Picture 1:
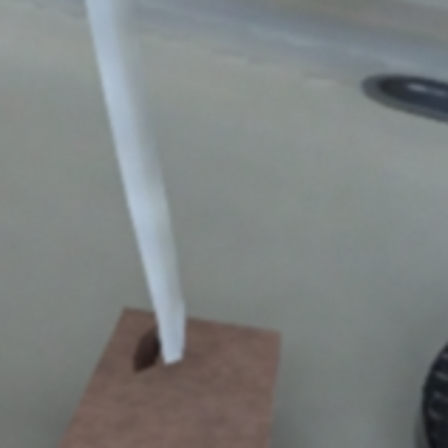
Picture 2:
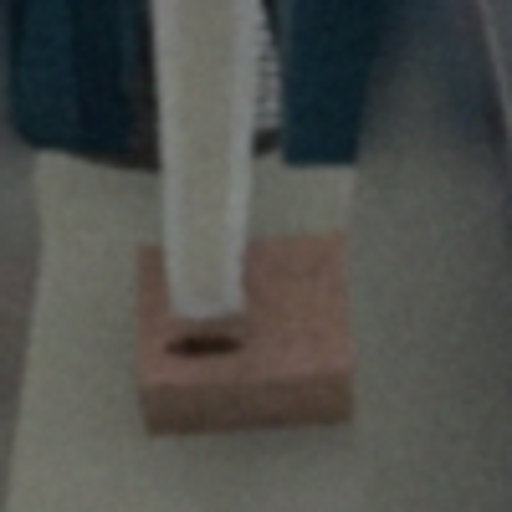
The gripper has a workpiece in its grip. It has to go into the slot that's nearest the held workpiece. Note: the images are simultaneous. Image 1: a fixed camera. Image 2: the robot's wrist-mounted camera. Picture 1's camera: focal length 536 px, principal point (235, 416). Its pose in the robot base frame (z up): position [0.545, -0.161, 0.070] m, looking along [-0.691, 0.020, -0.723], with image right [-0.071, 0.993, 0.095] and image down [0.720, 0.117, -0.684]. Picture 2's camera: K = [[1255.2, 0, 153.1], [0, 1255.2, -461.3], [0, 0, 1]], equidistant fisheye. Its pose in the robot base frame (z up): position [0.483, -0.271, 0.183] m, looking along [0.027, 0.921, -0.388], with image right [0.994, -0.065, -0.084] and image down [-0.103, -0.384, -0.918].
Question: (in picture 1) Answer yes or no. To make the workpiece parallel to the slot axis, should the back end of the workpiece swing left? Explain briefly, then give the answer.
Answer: Lower end at (177, 344)
30 mm back along its center line: (131, 128)
If it were straight, that would be at (182, 124)
The difference has a component of 51.0 px left
At about 9.52 px/mm, that's 51.0 / 9.52 = 5.4 mm
Its back end leans asin(5.4 / 30) = 10° that way, so its lower end points right
Answer: No
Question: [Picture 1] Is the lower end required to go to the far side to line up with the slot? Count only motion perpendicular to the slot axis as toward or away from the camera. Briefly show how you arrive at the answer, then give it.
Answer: Picture 1: lower end at (177, 344), slot at (148, 349)
Picture 2: lower end at (206, 312), slot at (203, 346)
Let g be the gap along the axis, d the offset away from picture 1's camera, and s the offset to the right in picture 1
s ≈ 4.3 mm
In picture 1 it looks 0.7 mm out along the axis: 0.77 g + 0.64 d - 0.02 s = 0.7
In picture 2 it looks 1.0 mm across the axis (right is positive): -0.99 d - 0.16 s = 1.0
Solving: g = 2.4 mm, d = -1.7 mm
Answer: Yes
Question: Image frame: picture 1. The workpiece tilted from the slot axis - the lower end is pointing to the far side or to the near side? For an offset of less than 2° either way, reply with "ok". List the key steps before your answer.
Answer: If it were straight, the workpiece would be seen about 51° from end-on
It's seen about 50° from end-on
Its back end leans 51 - 50 = 1° to the near side, so its lower end points to the far side
Answer: ok
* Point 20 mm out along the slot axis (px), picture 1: (145, 224)
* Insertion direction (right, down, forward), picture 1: [-0.10, 0.68, 0.72]
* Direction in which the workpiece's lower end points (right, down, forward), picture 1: [0.08, 0.66, 0.75]
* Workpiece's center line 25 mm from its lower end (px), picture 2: (207, 243)
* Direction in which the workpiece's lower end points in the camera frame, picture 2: [0.03, 0.84, 0.54]
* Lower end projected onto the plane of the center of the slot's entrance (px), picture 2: (207, 320)
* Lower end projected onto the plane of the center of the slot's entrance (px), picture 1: (177, 356)
